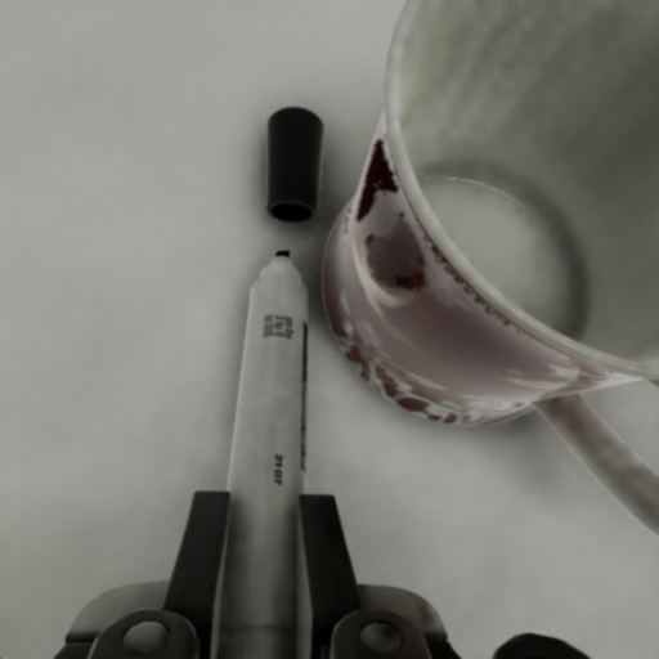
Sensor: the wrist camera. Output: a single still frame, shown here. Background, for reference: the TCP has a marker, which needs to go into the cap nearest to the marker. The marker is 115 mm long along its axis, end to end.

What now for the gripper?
Tilt the marker's tail end 29° away from the viewer, pivoting on its leading end. Then slide it straight in.
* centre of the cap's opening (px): x=291, y=212
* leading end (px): x=283, y=252
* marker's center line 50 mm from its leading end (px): x=276, y=378
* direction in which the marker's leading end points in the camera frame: [-0.02, -0.73, 0.68]
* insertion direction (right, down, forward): [0.04, -0.97, 0.25]
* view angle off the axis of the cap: 63°
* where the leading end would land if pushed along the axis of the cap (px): x=286, y=212
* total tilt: 29°
